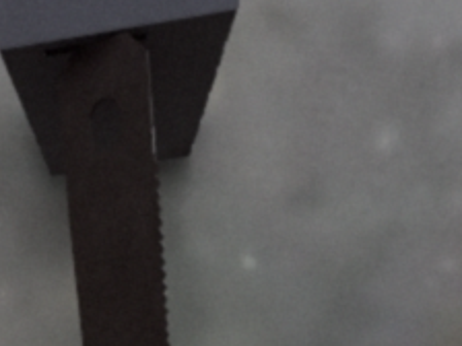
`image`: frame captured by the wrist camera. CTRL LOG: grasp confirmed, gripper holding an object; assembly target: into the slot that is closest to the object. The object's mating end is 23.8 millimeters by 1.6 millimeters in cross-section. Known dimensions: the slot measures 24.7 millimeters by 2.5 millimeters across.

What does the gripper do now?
Twist the object 19.8 deg clockwise, as seen from its back end. Shift the object 1 mm to the left. Then push it straight in.
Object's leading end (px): (99, 44)
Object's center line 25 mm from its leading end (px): (109, 162)
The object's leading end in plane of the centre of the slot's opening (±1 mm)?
Yes
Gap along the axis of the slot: 0 mm
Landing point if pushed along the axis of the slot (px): (99, 42)
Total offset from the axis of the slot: 1 mm
